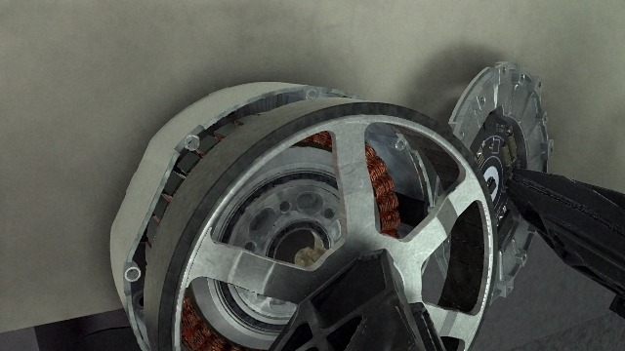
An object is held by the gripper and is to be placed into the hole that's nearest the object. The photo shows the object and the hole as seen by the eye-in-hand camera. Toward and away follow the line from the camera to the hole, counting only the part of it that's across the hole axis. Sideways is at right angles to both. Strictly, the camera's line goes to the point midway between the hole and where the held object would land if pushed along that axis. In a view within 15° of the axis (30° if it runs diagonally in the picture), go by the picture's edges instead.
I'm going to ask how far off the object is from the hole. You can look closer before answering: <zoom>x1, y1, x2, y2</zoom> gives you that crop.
<zoom>220, 190, 360, 330</zoom>
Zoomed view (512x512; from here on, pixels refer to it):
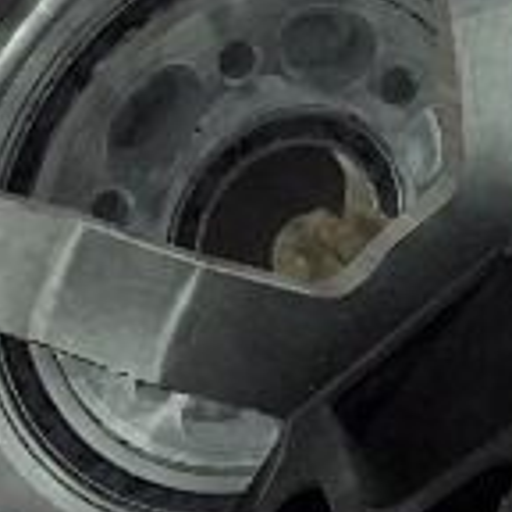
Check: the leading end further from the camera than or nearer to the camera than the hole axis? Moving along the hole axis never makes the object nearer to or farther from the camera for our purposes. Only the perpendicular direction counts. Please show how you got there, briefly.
Leading end at [309, 251], hole at [291, 238]
Gap along the axis ≈ 9.5 mm
Pushed straight in, it lands at [251, 208]
Its miss has a component of 50.3 px nearer to the camera
Scale that way ≈ 10.76 px/mm
Offset = 50.3 / 10.76 = 4.7 mm
Answer: Nearer
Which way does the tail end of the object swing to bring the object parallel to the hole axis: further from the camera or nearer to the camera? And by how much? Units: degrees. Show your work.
Leading end at [309, 251]
10 mm back along its center line: [376, 301]
If it were straight, that would be at [379, 302]
The difference has a component of 2.8 px nearer to the camera
At about 11.75 px/mm, that's 2.8 / 11.75 = 0.2 mm
Its tail end leans asin(0.2 / 10) = 1° that way, so its leading end points further from the camera
Answer: Further, 1°
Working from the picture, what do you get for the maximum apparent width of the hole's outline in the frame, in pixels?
195 px
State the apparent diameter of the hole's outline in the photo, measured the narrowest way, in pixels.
158 px
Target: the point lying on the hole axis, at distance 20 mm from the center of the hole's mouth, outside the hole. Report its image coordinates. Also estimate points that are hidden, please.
[425, 338]
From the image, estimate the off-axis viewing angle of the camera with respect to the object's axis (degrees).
34°
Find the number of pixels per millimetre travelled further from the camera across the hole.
10.6
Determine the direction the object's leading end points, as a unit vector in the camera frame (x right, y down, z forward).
[-0.47, -0.20, 0.86]
